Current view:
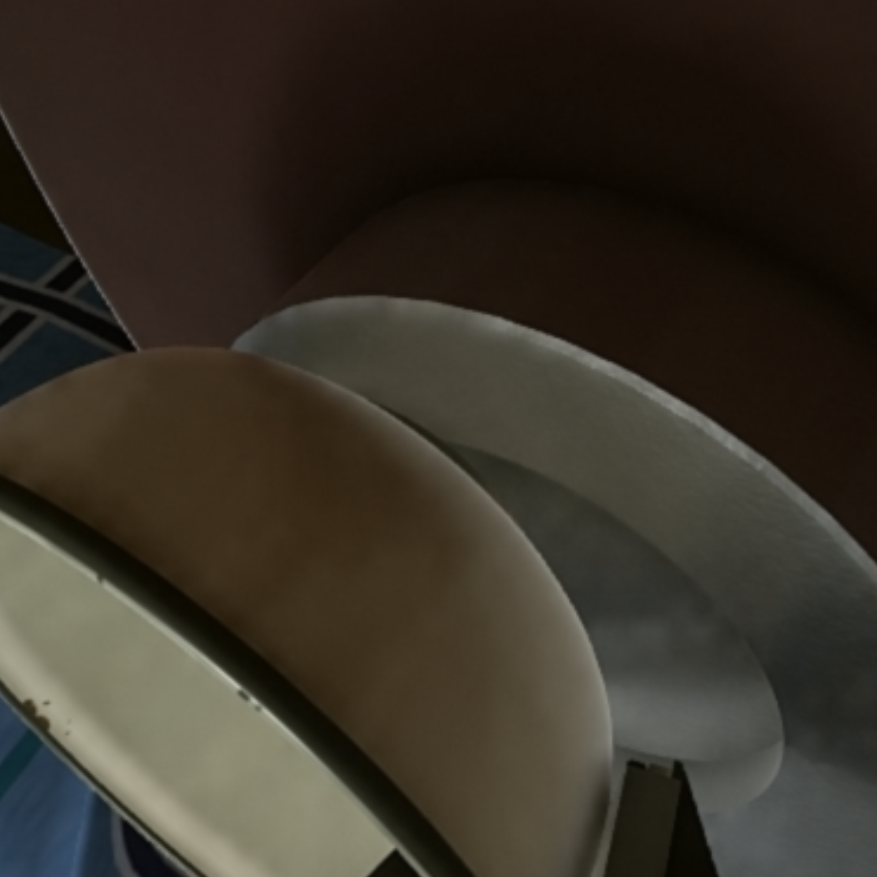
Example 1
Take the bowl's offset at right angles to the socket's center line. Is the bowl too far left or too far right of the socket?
left

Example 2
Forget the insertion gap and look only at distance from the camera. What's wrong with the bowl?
Too close to the camera.
